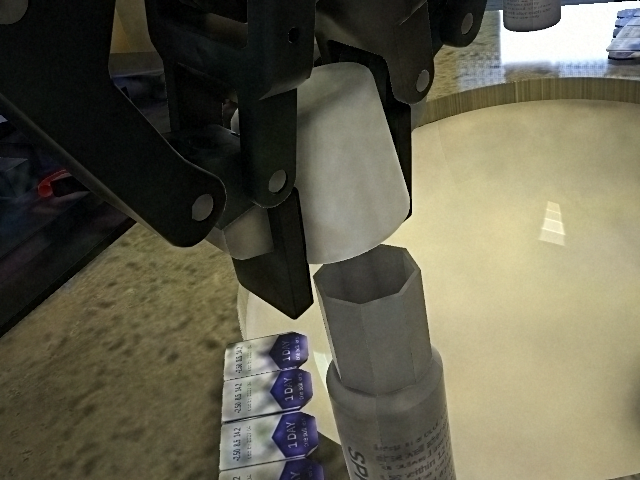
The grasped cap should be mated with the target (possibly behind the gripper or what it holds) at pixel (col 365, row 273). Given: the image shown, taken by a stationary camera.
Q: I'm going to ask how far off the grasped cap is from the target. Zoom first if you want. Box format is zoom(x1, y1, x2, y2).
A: zoom(140, 0, 510, 370)
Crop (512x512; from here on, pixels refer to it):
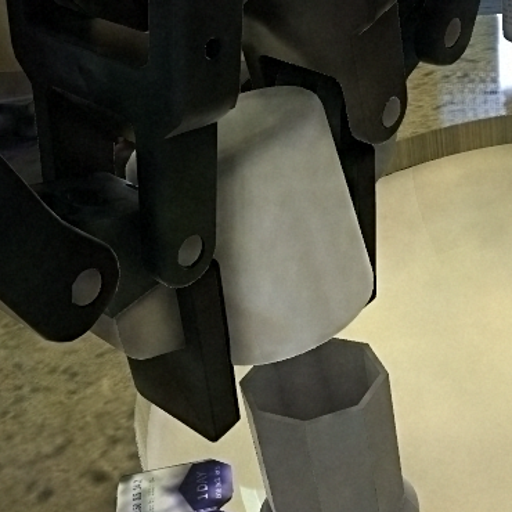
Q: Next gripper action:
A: Swing the grasped cap's tail end 8° to the right, pivoting on its bottom. Move the grasped cap 3.0 mm to the right and 5.3 mm away from the viewer. Then push it straight on.
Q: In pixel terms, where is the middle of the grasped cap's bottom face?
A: (283, 312)
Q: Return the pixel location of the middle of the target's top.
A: (311, 377)
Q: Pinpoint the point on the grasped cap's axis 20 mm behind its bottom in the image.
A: (248, 217)
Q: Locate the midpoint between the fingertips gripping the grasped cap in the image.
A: (260, 349)
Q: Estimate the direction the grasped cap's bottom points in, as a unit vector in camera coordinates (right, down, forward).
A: [0.32, 0.81, 0.49]
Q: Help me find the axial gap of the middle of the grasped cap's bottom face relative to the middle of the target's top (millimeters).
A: 19.5
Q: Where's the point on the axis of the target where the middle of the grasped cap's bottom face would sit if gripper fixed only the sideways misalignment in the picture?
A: (296, 294)
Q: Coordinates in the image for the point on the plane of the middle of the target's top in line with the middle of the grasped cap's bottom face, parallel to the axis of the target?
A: (300, 396)
